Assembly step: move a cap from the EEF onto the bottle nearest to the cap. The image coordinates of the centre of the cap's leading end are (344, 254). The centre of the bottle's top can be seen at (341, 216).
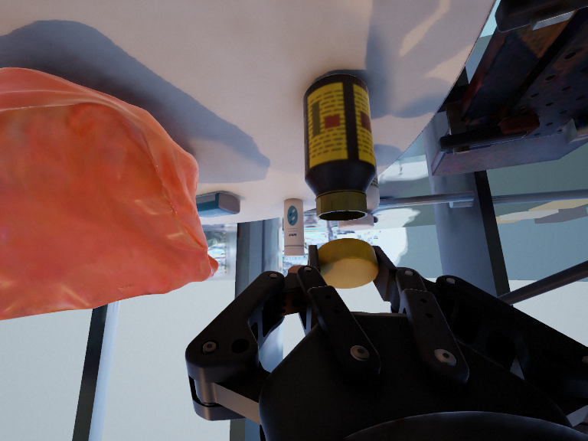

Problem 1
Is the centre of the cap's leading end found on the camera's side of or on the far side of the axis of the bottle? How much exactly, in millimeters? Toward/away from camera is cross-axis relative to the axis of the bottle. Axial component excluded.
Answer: Unclear from this view: somewhere between 8.0 mm to the camera's side and 7.0 mm to the far side. I'd look again from closer, or from another side.

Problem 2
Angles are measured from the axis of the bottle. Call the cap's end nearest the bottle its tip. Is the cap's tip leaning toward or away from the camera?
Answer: It's leaning away from the camera.

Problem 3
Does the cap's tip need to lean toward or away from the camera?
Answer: It needs to lean toward the camera.

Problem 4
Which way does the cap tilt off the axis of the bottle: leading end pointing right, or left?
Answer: Left

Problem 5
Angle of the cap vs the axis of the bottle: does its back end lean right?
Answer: Yes
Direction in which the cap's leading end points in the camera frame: [0.04, -0.73, 0.68]
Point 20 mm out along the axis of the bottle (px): (343, 244)
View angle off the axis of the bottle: 78°
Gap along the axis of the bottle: 27.3 mm
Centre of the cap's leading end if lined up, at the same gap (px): (343, 254)
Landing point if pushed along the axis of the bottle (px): (341, 217)
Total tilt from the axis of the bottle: 32°
